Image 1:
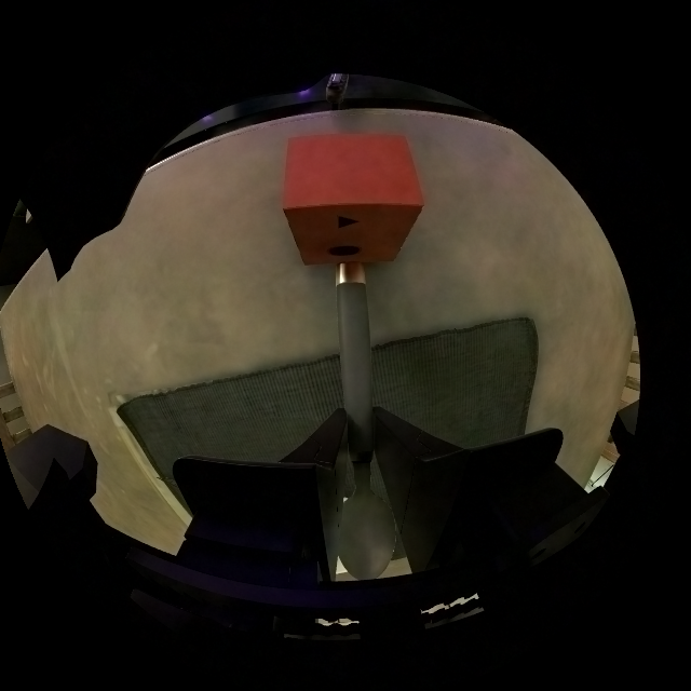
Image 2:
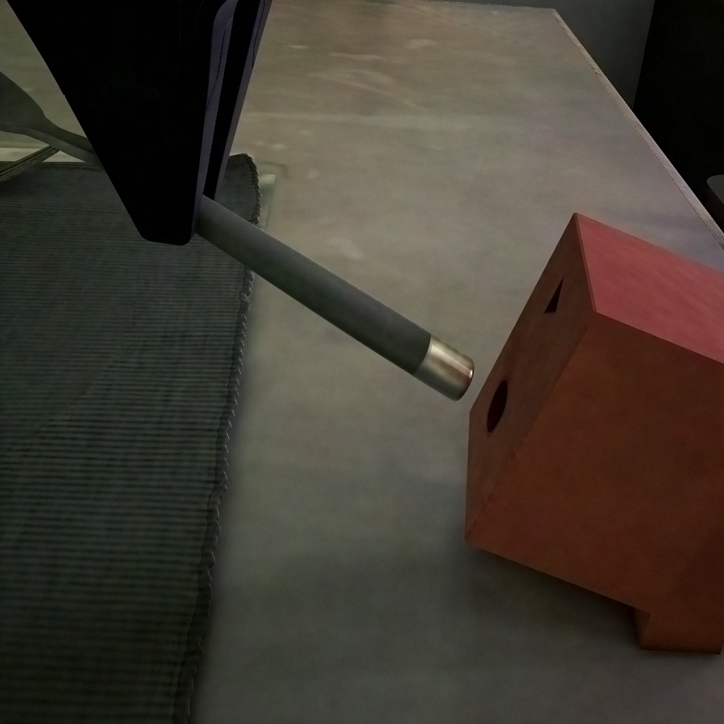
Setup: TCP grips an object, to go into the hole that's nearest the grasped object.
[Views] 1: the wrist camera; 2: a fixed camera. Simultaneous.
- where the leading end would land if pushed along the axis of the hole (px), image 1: (348, 247)
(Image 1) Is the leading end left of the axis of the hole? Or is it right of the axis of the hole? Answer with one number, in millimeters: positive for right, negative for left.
2
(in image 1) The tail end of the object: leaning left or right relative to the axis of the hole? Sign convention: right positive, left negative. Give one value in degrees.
0.0
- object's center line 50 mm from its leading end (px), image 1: (355, 362)
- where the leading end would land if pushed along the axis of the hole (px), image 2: (504, 396)
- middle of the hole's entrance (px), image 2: (497, 406)
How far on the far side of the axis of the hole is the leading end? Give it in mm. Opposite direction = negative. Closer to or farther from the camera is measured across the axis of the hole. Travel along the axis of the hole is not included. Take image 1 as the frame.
-4
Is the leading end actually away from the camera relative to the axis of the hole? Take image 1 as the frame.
no
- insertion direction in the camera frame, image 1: [-0.06, -1.00, 0.05]
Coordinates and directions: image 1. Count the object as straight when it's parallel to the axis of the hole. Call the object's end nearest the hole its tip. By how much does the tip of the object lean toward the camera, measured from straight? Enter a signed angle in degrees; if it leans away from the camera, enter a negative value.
-8.6°
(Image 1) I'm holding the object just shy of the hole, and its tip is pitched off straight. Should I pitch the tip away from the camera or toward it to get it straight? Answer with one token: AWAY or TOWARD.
TOWARD
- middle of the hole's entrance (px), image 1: (344, 251)
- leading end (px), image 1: (349, 265)
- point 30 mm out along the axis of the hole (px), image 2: (381, 360)
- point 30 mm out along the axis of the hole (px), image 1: (347, 304)
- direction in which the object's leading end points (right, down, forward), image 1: [-0.05, -0.98, 0.20]
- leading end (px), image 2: (465, 381)
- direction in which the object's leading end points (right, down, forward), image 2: [0.86, 0.49, 0.14]
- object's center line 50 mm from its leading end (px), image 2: (279, 275)
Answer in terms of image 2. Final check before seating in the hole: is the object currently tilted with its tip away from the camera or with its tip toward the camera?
It is tilted with its tip 3.7° away from the camera.
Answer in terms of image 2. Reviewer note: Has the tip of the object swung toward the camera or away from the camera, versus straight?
The tip has swung 3.7° away from the camera.
